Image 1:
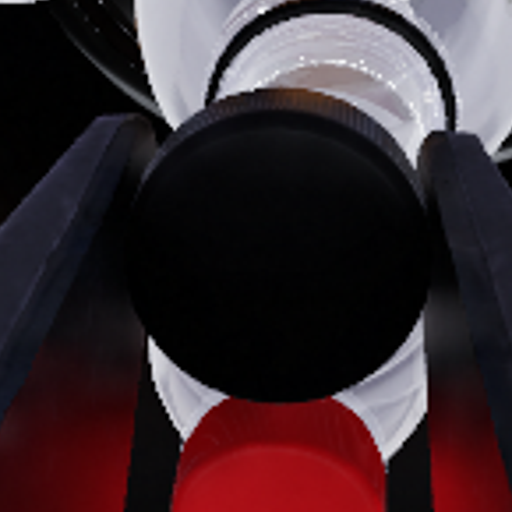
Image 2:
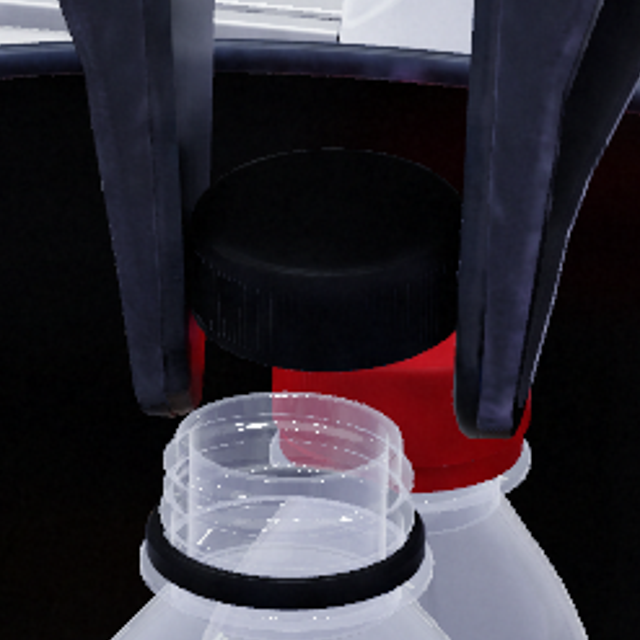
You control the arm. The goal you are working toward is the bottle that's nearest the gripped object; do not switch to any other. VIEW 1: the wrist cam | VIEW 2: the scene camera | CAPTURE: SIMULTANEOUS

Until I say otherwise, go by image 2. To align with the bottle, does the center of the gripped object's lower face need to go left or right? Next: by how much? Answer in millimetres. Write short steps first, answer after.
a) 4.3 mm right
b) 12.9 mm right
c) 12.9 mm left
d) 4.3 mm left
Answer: Leading end at (330, 301), bottle at (288, 435)
Gap along the axis ≈ 15.2 mm
Pushed straight on, it lands at (327, 429)
Its miss has a component of 39.0 px right
Scale that way ≈ 9.17 px/mm
Offset = 39.0 / 9.17 = 4.3 mm
Answer: d
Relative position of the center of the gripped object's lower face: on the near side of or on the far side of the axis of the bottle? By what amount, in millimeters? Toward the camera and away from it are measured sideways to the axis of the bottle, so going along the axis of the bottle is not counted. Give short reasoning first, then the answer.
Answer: Image 2: leading end at (330, 301), bottle at (288, 435)
Image 1: leading end at (281, 230), bottle at (326, 156)
Let g be the gap along the axis, d the offset away from image 2's camera, and s the offset to the right in image 2
s ≈ 4.3 mm
In image 2 it looks 14.5 mm out along the axis: 0.91 g + 0.41 d = 14.5
In image 1 it looks 7.9 mm out along the axis: 0.38 g + 0.91 d + 0.16 s = 7.9
Solving: g = 15.2 mm, d = 1.6 mm
Answer: far side, 1.6 mm
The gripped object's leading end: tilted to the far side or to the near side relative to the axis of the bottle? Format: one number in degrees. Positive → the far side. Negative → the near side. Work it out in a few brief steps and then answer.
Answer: Leading end at (330, 301)
10 mm back along its center line: (328, 221)
If it were straight, that would be at (332, 215)
The difference has a component of 4.6 px to the near side
At about 3.37 px/mm, that's 4.6 / 3.37 = 1.4 mm
Its rear end leans asin(1.4 / 10) = 8° that way, so its leading end points to the far side
Answer: 8
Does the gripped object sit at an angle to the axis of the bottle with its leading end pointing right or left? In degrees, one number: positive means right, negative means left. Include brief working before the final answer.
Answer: Leading end at (330, 301)
10 mm back along its center line: (328, 221)
If it were straight, that would be at (332, 215)
The difference has a component of 3.6 px left
At about 9.35 px/mm, that's 3.6 / 9.35 = 0.4 mm
Its rear end leans asin(0.4 / 10) = 2° that way, so its leading end points right
Answer: 2
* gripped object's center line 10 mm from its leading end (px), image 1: (277, 261)
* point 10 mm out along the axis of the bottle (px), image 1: (323, 192)
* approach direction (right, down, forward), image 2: [-0.01, 0.93, 0.36]
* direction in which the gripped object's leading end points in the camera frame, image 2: [0.03, 0.87, 0.49]
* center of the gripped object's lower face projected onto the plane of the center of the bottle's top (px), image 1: (290, 172)
